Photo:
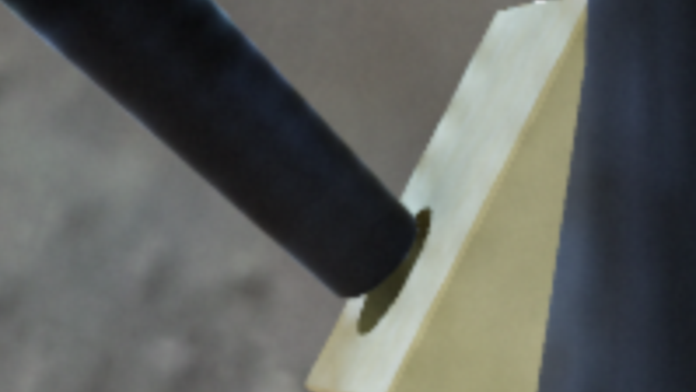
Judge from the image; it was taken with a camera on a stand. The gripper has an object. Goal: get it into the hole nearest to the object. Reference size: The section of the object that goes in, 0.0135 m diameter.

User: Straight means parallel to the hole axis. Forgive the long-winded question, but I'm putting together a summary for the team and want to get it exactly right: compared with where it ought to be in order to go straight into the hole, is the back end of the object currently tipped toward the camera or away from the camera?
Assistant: Toward
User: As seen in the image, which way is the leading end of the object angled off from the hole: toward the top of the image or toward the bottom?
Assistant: bottom
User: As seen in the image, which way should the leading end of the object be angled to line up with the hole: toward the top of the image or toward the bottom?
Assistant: top
